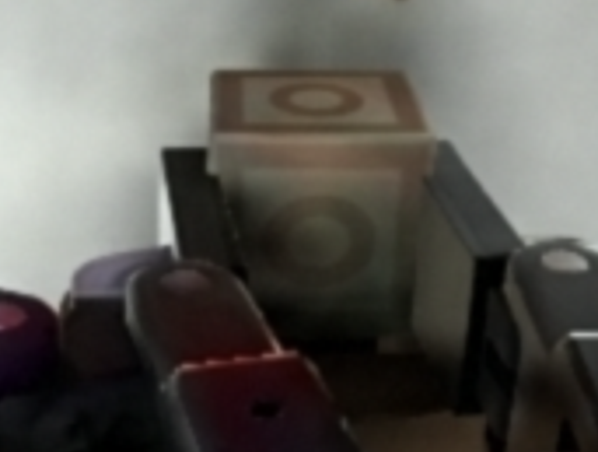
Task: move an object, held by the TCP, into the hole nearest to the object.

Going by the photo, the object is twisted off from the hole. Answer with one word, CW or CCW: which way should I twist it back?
CCW
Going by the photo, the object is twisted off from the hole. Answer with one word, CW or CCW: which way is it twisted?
CW
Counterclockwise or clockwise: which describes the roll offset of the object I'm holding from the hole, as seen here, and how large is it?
Clockwise, 4.1°.
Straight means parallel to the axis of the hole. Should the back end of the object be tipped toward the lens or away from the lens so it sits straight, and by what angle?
Away from the lens, 6.8°
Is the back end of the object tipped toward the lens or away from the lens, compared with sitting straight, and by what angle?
Toward the lens, 6.8°
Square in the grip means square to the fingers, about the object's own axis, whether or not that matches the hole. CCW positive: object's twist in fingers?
-6.8°
